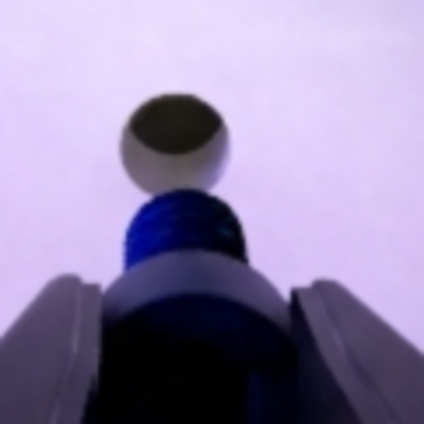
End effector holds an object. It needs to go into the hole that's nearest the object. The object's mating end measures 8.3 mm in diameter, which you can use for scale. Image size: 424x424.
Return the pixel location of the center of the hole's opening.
(176, 147)
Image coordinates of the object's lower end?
(185, 243)
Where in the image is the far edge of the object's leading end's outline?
(188, 301)
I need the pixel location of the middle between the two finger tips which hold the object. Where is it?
(180, 329)
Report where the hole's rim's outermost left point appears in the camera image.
(121, 150)
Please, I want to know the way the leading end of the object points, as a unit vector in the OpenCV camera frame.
[0.00, -0.32, 0.95]
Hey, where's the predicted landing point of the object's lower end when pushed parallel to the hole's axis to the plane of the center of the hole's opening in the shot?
(178, 128)
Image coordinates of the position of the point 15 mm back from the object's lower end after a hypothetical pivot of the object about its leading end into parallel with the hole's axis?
(189, 320)
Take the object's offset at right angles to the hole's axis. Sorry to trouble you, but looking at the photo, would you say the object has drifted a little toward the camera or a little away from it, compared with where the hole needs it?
toward
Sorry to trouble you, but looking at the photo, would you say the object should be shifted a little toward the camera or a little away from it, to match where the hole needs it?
away
